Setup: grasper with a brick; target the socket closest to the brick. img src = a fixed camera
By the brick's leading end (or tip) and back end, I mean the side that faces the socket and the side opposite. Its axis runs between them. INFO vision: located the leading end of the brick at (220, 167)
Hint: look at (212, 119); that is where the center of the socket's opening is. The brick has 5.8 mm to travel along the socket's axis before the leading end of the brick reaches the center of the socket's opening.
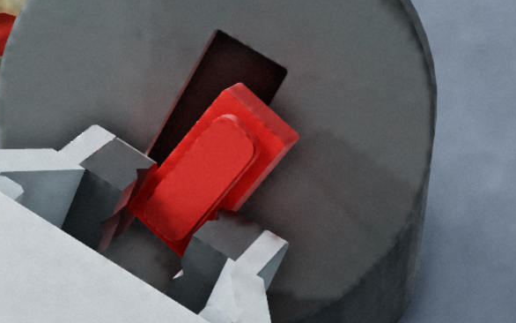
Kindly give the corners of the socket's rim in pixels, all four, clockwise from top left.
(215, 27), (288, 70), (209, 209), (137, 167)

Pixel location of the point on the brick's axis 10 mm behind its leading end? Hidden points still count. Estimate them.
(205, 176)

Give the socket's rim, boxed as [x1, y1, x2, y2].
[137, 27, 288, 209]

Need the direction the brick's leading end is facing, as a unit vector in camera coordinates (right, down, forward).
[0.26, -0.18, 0.95]

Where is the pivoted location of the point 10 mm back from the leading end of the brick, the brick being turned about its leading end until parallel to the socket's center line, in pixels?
(214, 174)

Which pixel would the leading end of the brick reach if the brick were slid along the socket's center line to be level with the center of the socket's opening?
(224, 163)

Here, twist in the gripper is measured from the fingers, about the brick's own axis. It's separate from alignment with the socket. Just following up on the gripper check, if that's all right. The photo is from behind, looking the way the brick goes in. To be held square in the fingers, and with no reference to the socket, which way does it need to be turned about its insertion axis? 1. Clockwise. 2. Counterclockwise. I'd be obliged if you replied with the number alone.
2

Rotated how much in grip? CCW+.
-11.6°

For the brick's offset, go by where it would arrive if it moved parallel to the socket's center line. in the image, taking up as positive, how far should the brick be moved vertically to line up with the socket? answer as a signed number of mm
+8.8 mm

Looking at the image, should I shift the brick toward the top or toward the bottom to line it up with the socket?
Shift it toward the top of the image.

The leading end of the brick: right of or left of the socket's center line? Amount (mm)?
2.3 mm right

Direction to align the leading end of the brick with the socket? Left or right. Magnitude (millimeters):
2.3 mm left

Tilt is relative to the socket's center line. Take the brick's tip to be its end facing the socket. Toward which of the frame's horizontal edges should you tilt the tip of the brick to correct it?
Toward the bottom edge

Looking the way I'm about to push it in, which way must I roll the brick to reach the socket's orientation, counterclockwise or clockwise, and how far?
Counterclockwise, 10.7°.

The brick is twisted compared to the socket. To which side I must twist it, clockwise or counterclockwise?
Counterclockwise

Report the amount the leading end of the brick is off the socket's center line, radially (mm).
9.1
